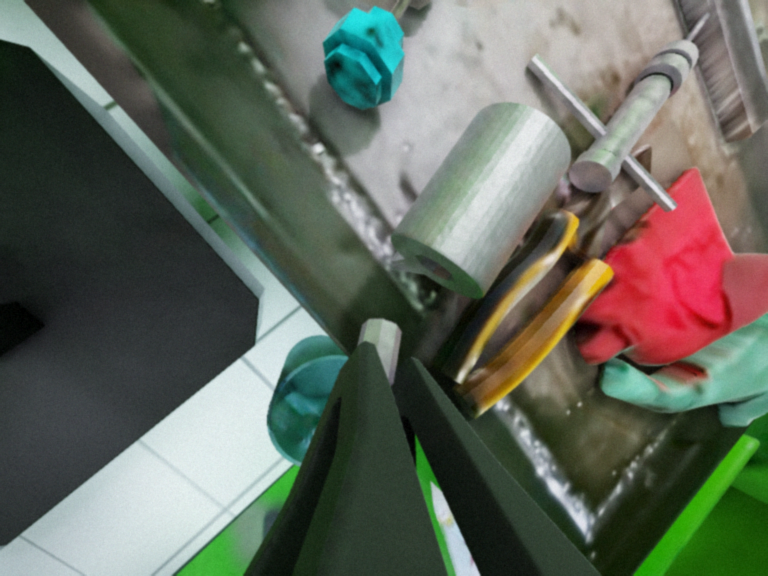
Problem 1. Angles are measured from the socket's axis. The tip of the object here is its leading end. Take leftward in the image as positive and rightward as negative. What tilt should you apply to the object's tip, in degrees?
-22°
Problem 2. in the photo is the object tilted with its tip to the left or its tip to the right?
left
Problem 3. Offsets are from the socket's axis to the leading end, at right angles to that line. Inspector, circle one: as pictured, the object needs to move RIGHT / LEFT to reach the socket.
Right
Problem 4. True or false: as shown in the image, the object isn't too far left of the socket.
False
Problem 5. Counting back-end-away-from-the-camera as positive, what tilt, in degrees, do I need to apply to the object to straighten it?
26 degrees
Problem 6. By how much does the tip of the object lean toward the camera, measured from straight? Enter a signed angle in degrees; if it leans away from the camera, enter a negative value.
-26°
